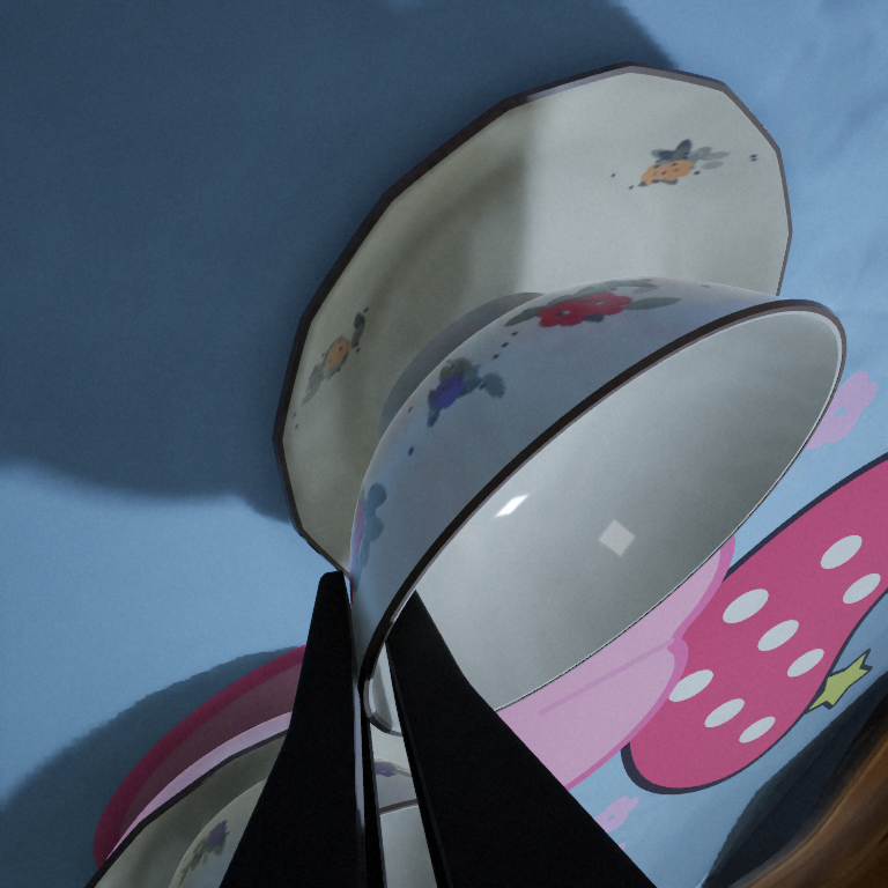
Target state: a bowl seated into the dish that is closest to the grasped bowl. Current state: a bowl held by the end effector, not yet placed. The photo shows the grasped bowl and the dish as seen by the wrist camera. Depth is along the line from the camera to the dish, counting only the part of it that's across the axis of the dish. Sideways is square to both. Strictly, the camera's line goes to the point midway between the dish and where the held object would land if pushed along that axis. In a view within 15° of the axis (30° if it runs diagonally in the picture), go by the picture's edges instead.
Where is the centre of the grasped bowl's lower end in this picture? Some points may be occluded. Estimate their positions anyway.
(477, 387)
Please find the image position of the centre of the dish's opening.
(559, 373)
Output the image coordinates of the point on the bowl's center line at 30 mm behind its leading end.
(588, 511)
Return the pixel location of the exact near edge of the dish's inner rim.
(398, 200)
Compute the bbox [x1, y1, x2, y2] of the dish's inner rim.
[291, 80, 785, 591]
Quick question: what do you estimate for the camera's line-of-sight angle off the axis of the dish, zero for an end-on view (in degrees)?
51 degrees
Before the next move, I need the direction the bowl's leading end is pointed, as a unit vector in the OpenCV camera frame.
[-0.56, -0.67, 0.48]
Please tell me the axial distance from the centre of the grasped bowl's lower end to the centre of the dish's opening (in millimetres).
7.2 mm
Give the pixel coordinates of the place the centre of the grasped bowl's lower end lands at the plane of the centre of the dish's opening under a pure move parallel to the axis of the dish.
(455, 364)
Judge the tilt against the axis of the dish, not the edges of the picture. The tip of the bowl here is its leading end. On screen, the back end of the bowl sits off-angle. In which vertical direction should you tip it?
Up
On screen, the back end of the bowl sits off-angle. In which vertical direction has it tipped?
Down
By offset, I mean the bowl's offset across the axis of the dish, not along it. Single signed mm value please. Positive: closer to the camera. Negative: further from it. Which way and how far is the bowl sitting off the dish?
22.4
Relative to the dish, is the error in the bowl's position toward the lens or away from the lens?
Toward the lens
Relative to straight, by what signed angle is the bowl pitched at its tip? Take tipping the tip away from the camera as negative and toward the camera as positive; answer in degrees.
+11°
